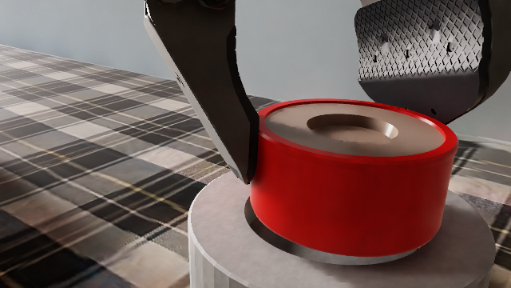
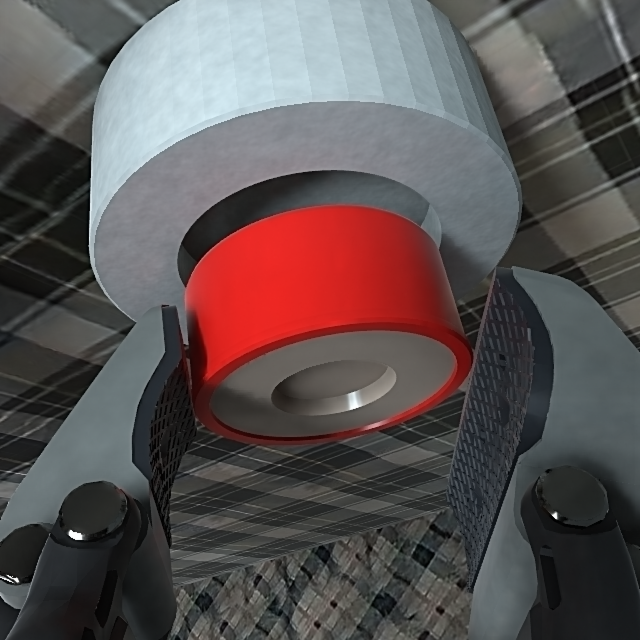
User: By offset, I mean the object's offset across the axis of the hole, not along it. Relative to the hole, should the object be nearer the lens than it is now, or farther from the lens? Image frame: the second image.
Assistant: Nearer
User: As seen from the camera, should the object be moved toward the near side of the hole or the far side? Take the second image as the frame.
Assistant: near
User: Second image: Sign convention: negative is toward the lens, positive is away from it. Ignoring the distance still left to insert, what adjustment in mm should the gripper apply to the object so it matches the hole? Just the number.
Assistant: -4
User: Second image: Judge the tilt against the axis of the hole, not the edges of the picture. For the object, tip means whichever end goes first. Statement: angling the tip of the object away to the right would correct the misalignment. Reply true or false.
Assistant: true
